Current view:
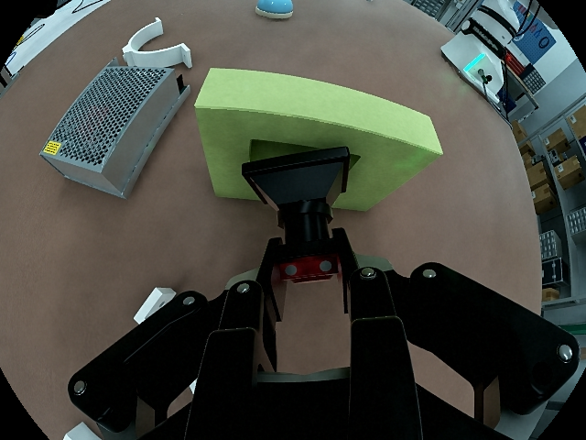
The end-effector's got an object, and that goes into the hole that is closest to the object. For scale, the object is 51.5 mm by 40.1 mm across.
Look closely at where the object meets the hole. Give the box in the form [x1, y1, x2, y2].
[200, 130, 470, 400]
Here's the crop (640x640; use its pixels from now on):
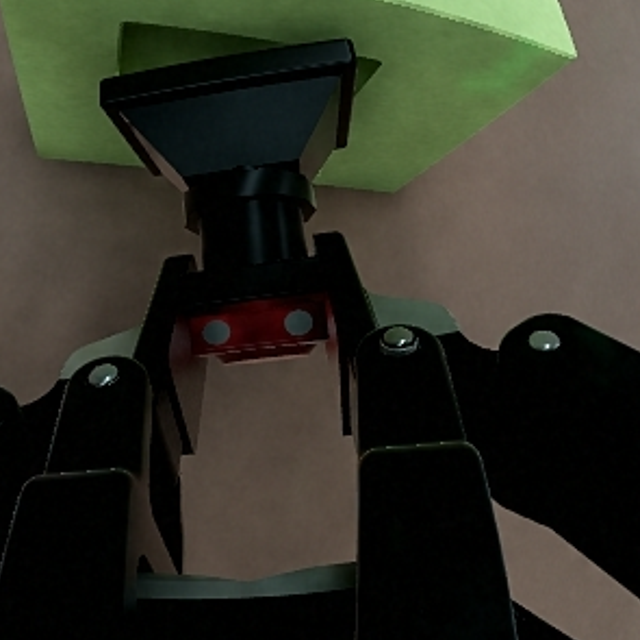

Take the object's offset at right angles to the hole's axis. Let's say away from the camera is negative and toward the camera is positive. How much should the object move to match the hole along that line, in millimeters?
-3 mm

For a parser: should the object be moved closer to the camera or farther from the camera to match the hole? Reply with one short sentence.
It should be moved farther from the camera.

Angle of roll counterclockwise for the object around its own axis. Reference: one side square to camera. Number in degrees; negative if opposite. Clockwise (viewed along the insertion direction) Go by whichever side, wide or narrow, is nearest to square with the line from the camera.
4

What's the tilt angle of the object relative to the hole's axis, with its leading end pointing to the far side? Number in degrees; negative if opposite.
0

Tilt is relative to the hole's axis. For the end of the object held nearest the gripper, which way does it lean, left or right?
right

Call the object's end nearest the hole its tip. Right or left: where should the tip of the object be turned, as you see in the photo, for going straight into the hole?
right

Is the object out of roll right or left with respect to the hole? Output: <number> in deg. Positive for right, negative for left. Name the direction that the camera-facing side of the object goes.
-21

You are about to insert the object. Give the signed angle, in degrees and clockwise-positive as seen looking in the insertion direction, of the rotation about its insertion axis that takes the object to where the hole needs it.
+21°
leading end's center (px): (235, 102)
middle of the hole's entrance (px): (234, 93)
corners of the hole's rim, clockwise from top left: (119, 20), (384, 61), (312, 146), (113, 124)
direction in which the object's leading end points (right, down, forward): [-0.10, -0.94, 0.32]
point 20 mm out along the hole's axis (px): (233, 171)
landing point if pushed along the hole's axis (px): (235, 86)
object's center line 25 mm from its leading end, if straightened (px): (234, 206)
